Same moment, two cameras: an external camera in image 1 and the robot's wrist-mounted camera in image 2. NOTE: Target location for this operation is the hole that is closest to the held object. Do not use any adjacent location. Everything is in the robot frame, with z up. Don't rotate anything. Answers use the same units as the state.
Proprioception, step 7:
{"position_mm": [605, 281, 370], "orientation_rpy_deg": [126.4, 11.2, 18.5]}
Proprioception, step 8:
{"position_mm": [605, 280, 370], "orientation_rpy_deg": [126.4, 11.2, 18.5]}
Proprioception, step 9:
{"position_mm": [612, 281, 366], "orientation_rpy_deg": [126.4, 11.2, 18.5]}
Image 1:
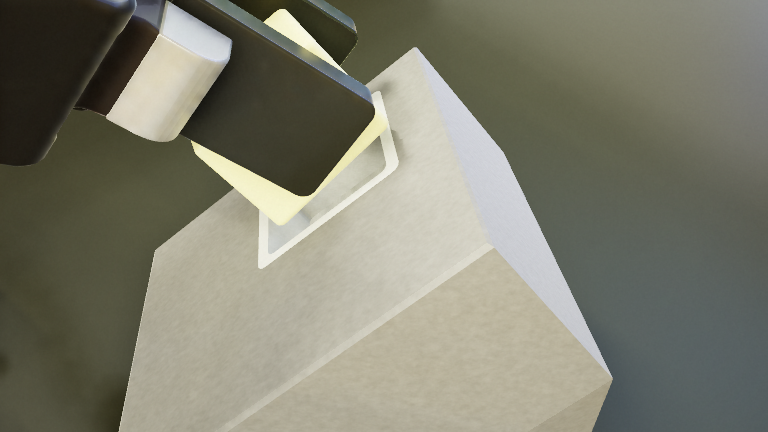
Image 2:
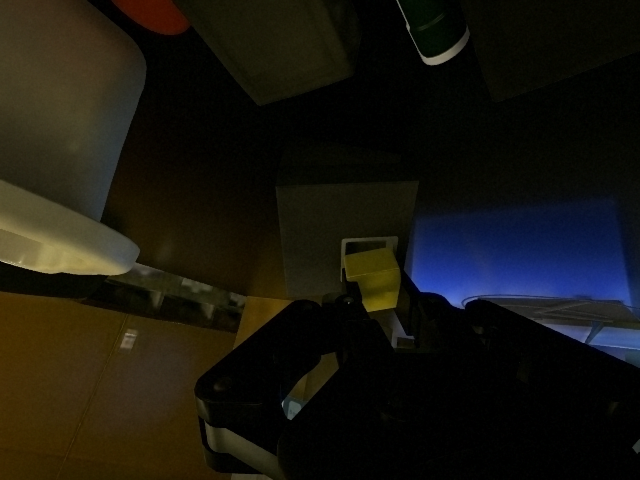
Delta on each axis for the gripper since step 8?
[7, 1, -4]
